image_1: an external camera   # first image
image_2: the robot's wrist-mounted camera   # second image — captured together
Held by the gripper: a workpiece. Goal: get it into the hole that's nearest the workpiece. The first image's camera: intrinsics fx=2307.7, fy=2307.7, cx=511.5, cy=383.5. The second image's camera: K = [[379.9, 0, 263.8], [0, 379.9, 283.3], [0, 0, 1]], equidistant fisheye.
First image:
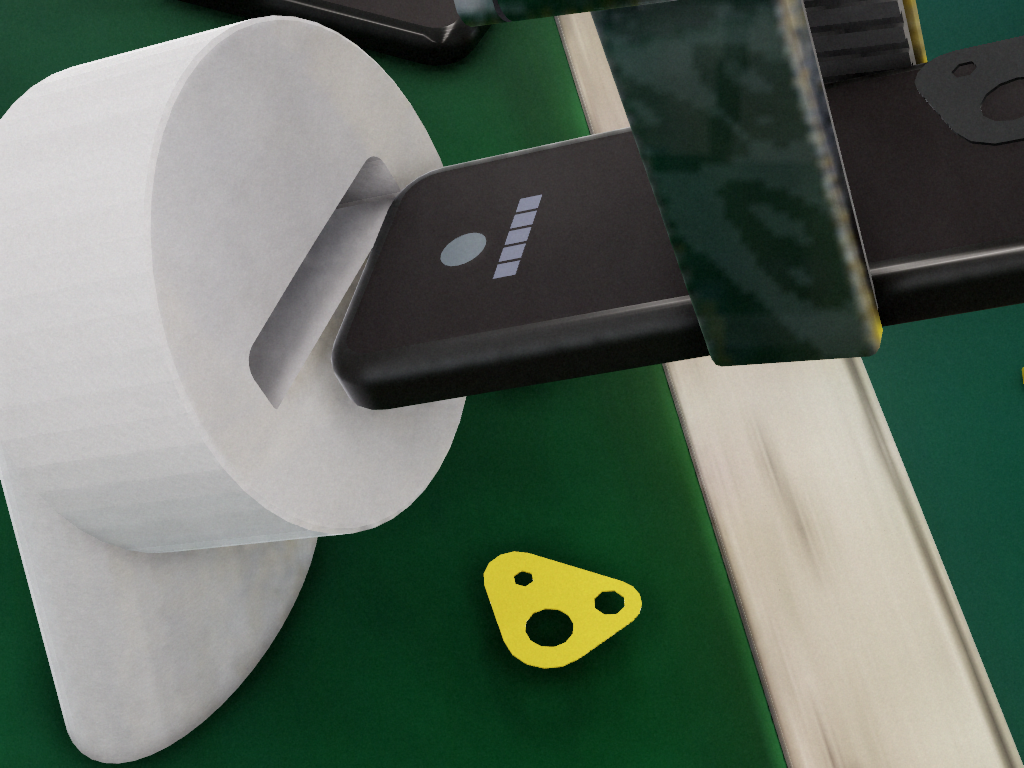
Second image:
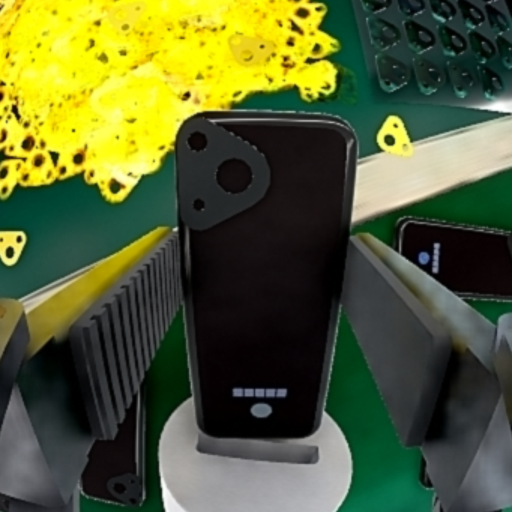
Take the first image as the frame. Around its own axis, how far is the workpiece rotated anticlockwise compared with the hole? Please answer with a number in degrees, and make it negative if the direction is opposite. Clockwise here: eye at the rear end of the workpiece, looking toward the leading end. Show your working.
Across its leading end, its midline runs from [355, 272] to [377, 309]
Matched to the hole, that would run from [355, 271] to [377, 309]
So it's rolled about 2° anticlockwise
Final answer: 2
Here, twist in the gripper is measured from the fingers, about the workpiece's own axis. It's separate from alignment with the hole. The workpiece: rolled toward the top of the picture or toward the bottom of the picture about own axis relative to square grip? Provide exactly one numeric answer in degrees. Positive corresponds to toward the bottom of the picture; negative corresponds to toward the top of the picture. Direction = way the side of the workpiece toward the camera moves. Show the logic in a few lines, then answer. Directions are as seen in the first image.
Across its leading end, its midline runs from [355, 272] to [377, 309]
Square in the fingers, that would run from [355, 271] to [377, 309]
So it's rolled about 1° toward the bottom of the picture
Final answer: 1
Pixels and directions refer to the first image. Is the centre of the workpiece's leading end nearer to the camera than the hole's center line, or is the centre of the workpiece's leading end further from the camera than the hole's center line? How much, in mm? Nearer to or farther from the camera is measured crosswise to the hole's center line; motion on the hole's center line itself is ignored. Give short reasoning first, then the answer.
The first image: leading end at [366, 290], hole at [326, 273]
The second image: leading end at [258, 434], hole at [257, 450]
Let g be the gap along the axis, d the offset away from the first image's camera, and s the offset downward in the first image
s ≈ 3.6 mm
In the first image it looks 5.3 mm out along the axis: 0.79 g + 0.61 d = 5.3
In the second image it looks -1.3 mm across the axis (right is positive): -0.91 d + 0.42 s = -1.3
Solving: g = 4.3 mm, d = 3.1 mm
Final answer: Further, 3.1 mm
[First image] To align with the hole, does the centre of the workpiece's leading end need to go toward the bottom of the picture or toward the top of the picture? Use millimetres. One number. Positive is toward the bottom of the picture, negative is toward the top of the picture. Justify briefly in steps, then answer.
Leading end at [366, 290], hole at [326, 273]
Gap along the axis ≈ 4.2 mm
Pushed straight in, it lands at [343, 294]
Its miss has a component of 24.2 px toward the bottom of the picture
Scale that way ≈ 6.78 px/mm
Offset = 24.2 / 6.78 = 3.6 mm
Final answer: -3.6
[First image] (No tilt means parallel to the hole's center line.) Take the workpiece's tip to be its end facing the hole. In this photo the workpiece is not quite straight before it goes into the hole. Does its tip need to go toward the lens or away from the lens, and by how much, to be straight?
Away from the lens, 8°
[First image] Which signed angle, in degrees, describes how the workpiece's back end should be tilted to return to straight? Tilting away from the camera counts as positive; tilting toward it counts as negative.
-8°
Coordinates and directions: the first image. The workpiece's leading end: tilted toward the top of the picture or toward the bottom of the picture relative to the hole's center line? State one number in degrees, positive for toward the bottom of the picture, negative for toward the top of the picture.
1
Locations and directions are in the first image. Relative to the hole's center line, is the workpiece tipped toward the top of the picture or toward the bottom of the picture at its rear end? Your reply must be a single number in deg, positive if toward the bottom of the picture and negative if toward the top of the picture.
-1
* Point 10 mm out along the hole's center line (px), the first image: [380, 263]
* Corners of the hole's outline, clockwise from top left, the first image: [373, 145], [403, 194], [276, 411], [241, 361]
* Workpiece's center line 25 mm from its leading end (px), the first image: [518, 261]
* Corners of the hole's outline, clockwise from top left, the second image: [197, 432], [318, 445], [319, 465], [193, 452]
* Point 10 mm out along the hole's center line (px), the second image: [261, 435]
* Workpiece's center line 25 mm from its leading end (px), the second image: [259, 388]
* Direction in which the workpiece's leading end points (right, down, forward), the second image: [-0.03, 0.89, 0.45]
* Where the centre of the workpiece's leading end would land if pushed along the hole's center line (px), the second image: [257, 440]
